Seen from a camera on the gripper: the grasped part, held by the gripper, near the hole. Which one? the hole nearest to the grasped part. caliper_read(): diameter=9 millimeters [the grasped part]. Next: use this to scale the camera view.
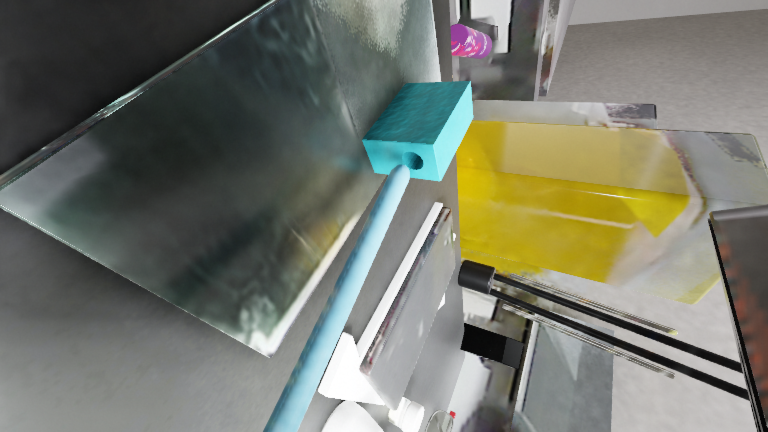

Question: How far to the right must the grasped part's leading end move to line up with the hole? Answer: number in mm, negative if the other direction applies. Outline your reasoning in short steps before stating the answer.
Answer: Leading end at (402, 170), hole at (412, 161)
Gap along the axis ≈ 6.6 mm
Pushed straight in, it lands at (408, 160)
Its miss has a component of 3.9 px to the left
Scale that way ≈ 2.19 px/mm
Offset = 3.9 / 2.19 = 1.8 mm
Answer: 1.8
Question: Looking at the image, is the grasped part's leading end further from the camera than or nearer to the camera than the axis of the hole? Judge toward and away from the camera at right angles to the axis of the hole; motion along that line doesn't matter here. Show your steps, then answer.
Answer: Leading end at (402, 170), hole at (412, 161)
Gap along the axis ≈ 6.6 mm
Pushed straight in, it lands at (408, 160)
Its miss has a component of 2.1 px further from the camera
Scale that way ≈ 1.48 px/mm
Offset = 2.1 / 1.48 = 1.4 mm
Answer: Further
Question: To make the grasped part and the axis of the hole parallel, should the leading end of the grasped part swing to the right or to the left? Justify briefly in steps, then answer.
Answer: Leading end at (402, 170)
50 mm back along its center line: (359, 262)
If it were straight, that would be at (345, 261)
The difference has a component of 11.9 px to the right
At about 2.78 px/mm, that's 11.9 / 2.78 = 4.3 mm
Its back end leans asin(4.3 / 50) = 5° that way, so its leading end points to the left
Answer: Right
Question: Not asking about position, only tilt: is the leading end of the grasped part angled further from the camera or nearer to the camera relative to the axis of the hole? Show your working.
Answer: If it were straight, the grasped part would be seen about 51° from end-on
It's seen about 45° from end-on
Its back end leans 51 - 45 = 6° nearer to the camera, so its leading end points further from the camera
Answer: Further
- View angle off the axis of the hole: 48°
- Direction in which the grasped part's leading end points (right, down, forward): [0.34, -0.74, 0.58]
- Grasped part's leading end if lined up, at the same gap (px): (406, 170)
